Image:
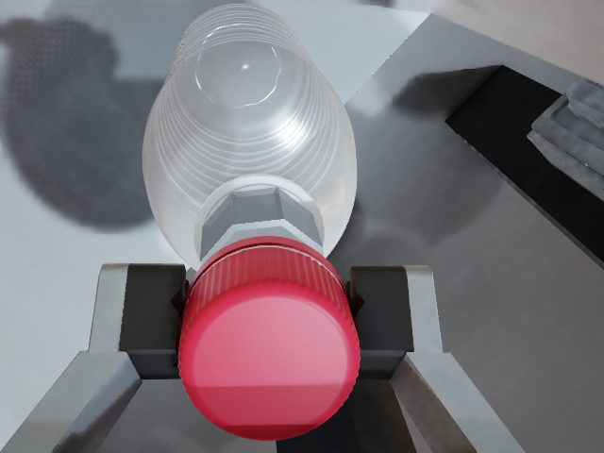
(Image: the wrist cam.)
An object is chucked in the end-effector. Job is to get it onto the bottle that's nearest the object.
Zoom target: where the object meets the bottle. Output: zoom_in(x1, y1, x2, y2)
zoom_in(80, 130, 380, 430)
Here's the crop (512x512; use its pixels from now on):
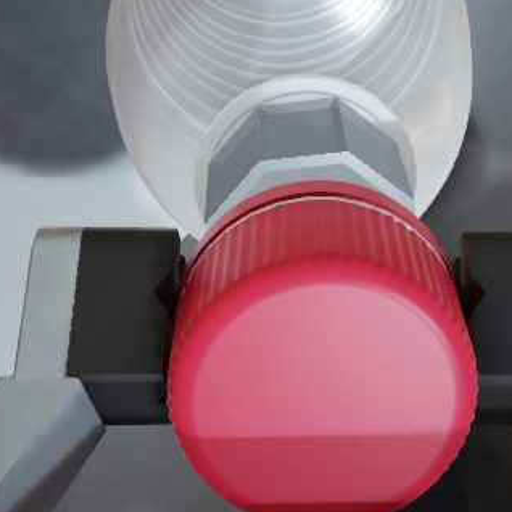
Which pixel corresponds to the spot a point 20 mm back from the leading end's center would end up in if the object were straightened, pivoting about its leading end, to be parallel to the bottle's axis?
(329, 414)
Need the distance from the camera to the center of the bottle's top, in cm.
13.7 cm
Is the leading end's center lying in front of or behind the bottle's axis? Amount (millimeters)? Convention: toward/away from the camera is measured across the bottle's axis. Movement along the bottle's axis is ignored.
behind, 4.3 mm
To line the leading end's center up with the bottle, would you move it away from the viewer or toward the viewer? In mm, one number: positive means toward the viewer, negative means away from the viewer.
4.3
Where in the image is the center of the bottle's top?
(314, 250)
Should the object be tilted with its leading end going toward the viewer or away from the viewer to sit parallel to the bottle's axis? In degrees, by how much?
toward, 6 degrees
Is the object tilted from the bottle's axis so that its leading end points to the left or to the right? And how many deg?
right, 1 degree
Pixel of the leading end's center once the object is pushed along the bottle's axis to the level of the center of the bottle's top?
(315, 283)
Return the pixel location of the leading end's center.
(318, 309)
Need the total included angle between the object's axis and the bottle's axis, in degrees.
6 degrees
